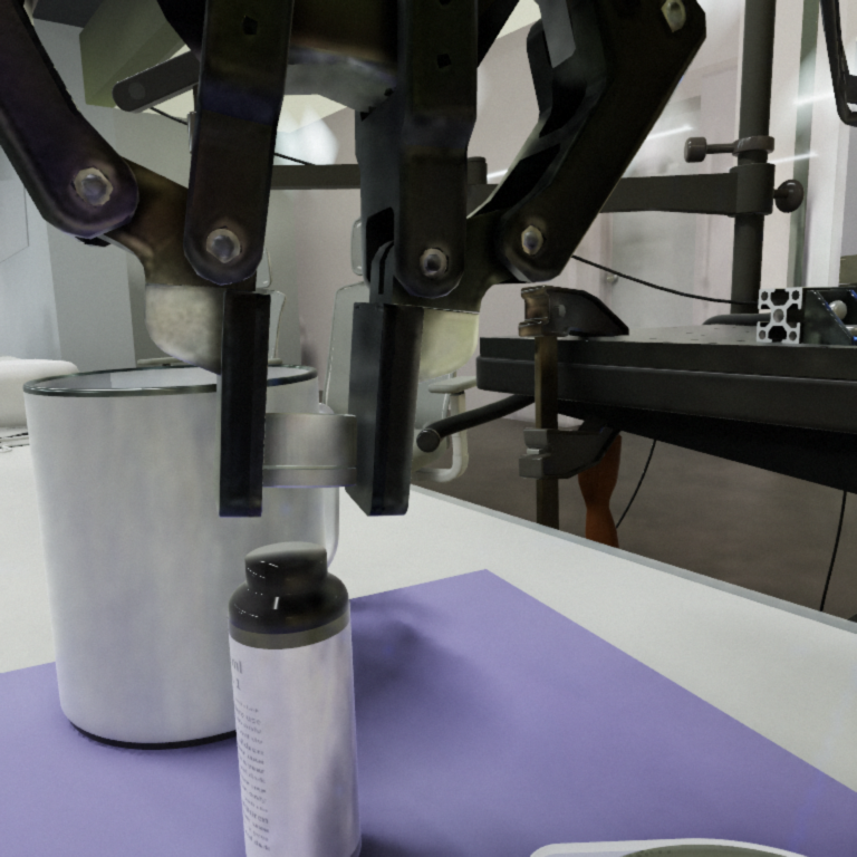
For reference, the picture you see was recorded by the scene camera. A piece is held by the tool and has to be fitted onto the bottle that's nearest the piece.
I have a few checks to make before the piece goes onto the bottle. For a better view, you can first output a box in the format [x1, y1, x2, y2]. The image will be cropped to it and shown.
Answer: [210, 400, 430, 620]
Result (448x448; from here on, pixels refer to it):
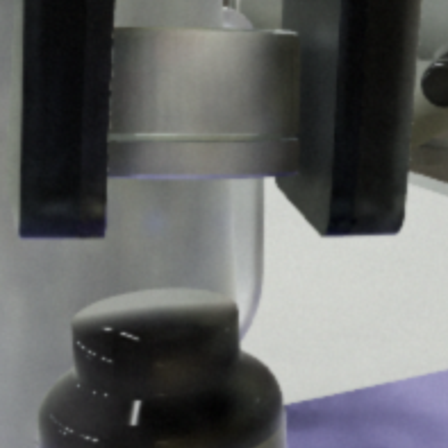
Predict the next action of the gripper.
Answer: Tilt the piece's top 4° left and 10° toward the camera, pivoting on its leading end. Shift the piece 4.1 mm left and 2.2 mm away from the camera. Then push it straight on.
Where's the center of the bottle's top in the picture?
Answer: (155, 314)
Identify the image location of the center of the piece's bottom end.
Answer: (191, 172)
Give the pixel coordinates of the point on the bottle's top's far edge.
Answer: (155, 288)
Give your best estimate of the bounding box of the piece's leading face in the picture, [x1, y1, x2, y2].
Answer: [73, 166, 305, 179]
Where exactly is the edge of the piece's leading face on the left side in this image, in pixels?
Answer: (73, 173)
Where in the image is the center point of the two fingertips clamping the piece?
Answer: (200, 206)
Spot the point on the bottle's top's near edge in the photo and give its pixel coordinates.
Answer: (156, 343)
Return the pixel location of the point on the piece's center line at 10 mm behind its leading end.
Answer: (192, 67)
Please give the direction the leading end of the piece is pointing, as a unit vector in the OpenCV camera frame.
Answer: [-0.01, 1.00, -0.02]
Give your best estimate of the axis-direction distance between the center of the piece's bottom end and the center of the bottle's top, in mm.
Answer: 14.5 mm
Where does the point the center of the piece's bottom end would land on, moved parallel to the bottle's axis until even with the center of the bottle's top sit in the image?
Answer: (198, 318)
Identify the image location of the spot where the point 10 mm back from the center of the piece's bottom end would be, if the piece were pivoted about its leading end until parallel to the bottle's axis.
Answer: (185, 69)
